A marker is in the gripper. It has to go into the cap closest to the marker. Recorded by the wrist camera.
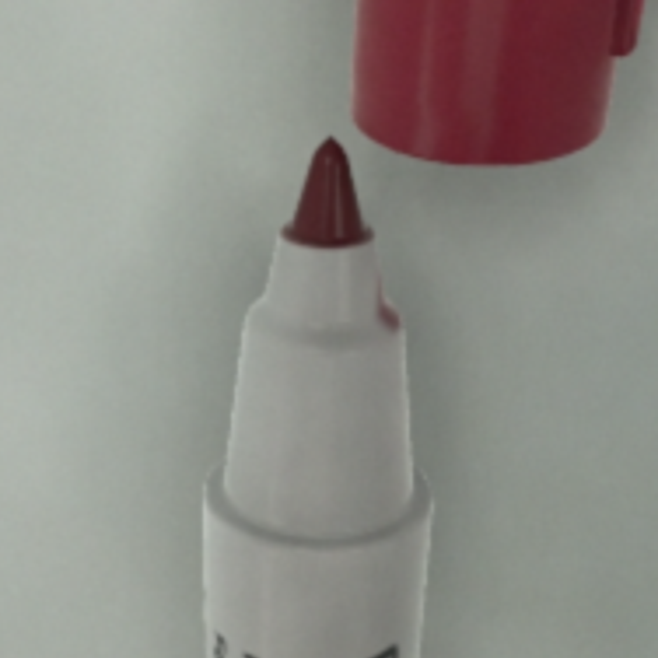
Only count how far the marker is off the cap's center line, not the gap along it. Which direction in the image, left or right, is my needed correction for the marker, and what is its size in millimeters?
Right, 8.8 mm

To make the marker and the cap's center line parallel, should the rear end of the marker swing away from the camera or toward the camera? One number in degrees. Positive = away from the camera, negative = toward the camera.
6

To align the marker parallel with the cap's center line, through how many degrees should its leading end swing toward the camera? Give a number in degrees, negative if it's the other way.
6

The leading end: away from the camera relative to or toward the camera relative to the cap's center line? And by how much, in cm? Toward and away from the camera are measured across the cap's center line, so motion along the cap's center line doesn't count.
Toward, 0.21 cm

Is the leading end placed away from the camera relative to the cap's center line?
No
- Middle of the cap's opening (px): [476, 116]
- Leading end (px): [330, 135]
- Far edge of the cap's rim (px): [474, 77]
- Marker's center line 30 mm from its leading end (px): [314, 545]
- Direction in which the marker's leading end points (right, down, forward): [0.00, -0.85, -0.53]

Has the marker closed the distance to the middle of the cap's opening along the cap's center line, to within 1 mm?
Yes
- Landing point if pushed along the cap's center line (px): [331, 124]
